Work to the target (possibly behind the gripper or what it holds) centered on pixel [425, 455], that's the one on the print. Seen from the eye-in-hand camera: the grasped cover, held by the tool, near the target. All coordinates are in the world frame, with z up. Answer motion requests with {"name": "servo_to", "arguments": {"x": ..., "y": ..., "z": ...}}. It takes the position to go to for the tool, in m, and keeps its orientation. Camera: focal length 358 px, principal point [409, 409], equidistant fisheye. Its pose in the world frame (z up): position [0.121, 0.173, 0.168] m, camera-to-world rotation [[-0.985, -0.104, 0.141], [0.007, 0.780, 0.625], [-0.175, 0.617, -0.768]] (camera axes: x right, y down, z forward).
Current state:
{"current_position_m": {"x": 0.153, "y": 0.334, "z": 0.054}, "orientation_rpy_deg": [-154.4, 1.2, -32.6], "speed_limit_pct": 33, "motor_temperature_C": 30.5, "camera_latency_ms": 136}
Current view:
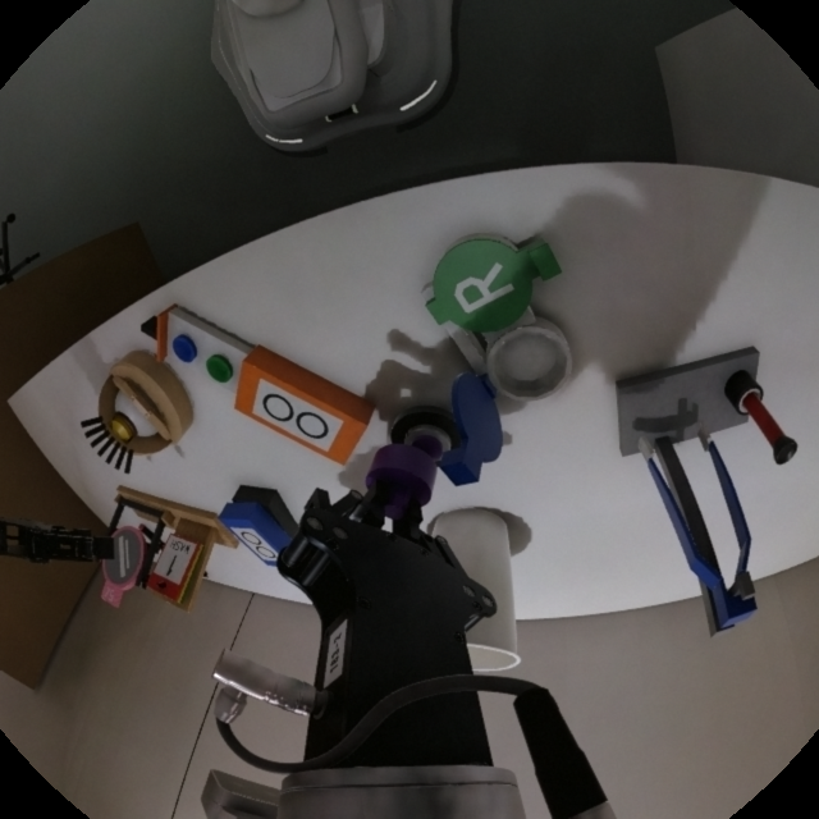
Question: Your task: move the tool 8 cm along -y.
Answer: {"name": "servo_to", "arguments": {"x": 0.153, "y": 0.254, "z": 0.054}}

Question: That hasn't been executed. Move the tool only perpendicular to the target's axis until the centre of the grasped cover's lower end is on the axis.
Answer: {"name": "servo_to", "arguments": {"x": 0.143, "y": 0.334, "z": 0.054}}
